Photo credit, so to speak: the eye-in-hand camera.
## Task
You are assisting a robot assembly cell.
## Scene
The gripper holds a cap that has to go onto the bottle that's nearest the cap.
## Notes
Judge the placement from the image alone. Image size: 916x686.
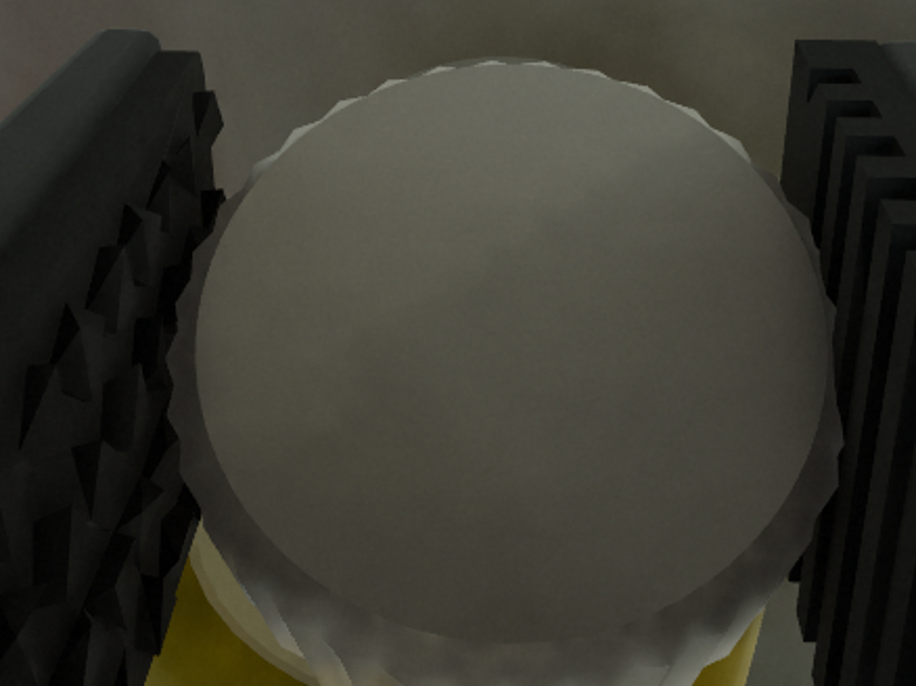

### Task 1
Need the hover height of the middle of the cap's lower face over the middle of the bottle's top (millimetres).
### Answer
2.4 mm

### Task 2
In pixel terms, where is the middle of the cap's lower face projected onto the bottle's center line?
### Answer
(516, 197)

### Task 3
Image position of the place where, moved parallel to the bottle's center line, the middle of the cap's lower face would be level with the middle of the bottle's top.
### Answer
(506, 460)

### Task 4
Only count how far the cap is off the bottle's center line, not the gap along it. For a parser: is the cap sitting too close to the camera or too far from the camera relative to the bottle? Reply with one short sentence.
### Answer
It is too close to the camera.

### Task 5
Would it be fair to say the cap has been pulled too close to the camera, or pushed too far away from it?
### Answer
pulled

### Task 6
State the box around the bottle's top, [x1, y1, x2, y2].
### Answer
[304, 57, 718, 410]

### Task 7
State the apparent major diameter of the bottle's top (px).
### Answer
417 px

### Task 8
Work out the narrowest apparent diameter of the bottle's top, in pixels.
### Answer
350 px

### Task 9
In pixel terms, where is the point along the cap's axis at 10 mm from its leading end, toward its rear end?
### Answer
(511, 368)

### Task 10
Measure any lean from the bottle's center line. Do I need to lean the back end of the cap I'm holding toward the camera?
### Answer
No.

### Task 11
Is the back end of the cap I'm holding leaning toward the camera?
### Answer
Yes.

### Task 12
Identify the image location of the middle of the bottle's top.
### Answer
(513, 218)

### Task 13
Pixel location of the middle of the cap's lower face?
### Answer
(509, 443)

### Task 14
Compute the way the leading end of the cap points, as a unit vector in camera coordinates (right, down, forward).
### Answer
[-0.02, 0.51, 0.86]
